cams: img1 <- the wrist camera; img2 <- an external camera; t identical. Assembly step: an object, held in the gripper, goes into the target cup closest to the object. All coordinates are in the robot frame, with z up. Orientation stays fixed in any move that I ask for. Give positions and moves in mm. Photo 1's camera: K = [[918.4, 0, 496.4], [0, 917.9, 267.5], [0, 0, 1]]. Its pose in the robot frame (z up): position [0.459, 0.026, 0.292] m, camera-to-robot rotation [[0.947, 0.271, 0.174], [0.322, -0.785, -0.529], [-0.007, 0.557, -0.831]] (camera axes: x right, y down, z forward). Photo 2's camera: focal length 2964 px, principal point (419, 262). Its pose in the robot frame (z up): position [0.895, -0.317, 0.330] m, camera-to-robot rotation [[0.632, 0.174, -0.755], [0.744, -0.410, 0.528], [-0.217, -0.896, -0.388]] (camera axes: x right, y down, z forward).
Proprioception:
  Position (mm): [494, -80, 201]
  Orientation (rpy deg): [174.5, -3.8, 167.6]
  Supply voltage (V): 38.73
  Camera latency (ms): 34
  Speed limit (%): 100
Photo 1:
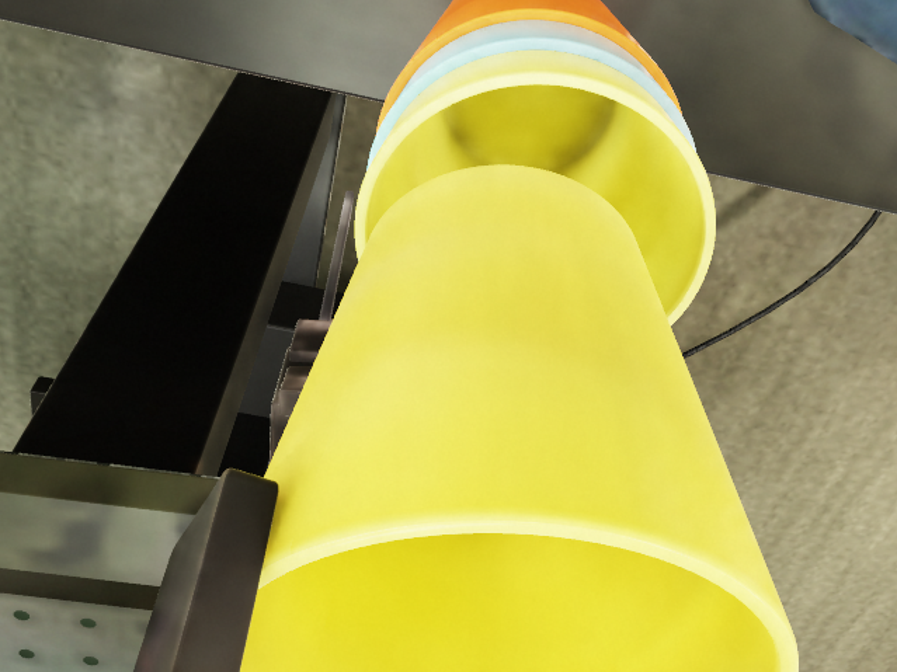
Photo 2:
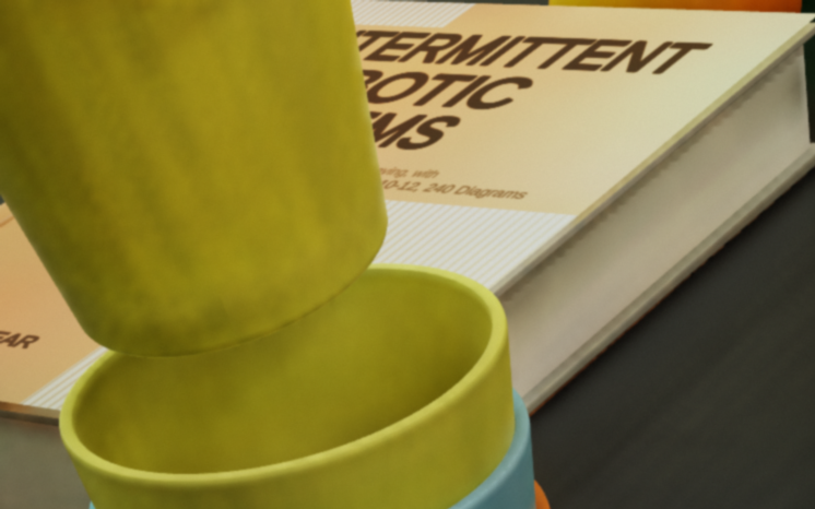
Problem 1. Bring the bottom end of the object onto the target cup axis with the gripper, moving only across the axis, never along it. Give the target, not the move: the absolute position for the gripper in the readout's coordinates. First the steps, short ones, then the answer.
Now at [494, -80, 201]
Move by [8, -1, 0]
x: 494 + 8 = 502
y: -80 - 1 = -81
z: 201 + 0 = 201
Answer: [502, -81, 201]
